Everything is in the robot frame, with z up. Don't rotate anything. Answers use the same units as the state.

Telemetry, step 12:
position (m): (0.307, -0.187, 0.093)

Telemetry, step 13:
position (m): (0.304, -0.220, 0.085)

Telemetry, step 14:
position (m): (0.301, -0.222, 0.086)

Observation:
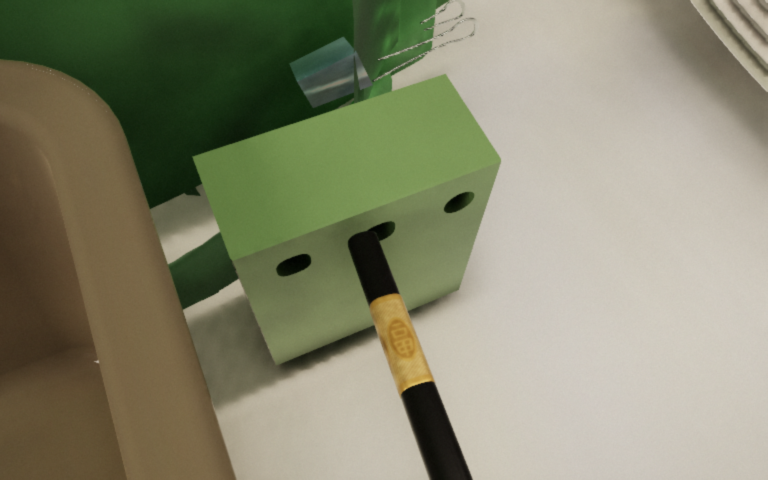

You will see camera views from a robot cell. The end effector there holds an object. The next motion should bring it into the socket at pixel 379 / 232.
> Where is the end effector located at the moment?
(0.301, -0.222, 0.086)
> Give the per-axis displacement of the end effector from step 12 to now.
(-0.006, -0.035, -0.007)
